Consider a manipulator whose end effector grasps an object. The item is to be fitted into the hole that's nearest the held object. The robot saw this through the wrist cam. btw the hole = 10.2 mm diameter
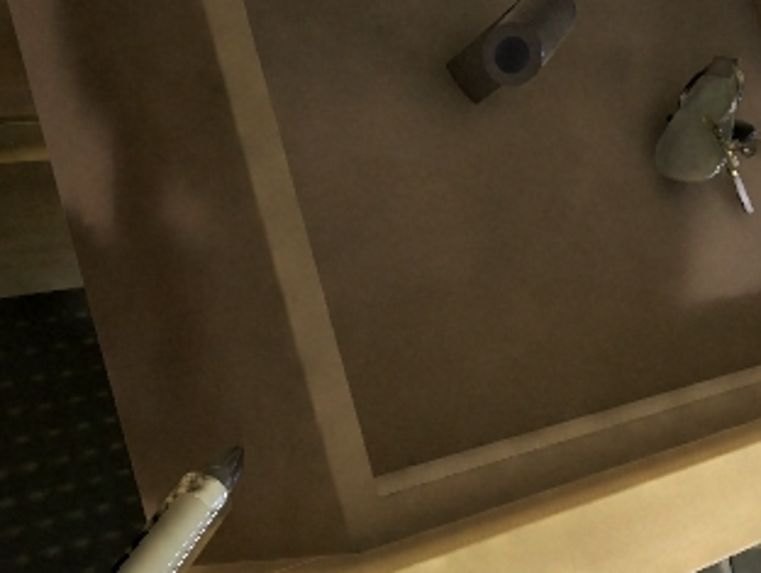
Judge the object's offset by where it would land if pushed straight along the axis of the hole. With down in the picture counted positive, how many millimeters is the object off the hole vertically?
9.2 mm
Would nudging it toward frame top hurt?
No
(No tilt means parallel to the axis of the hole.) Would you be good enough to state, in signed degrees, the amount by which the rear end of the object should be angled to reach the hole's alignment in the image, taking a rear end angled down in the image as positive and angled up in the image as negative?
+3.4°
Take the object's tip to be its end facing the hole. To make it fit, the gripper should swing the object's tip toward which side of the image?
Right
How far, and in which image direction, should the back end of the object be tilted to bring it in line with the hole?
3.0° to the left
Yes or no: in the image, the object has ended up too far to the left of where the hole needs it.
No
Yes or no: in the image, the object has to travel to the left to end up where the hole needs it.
Yes
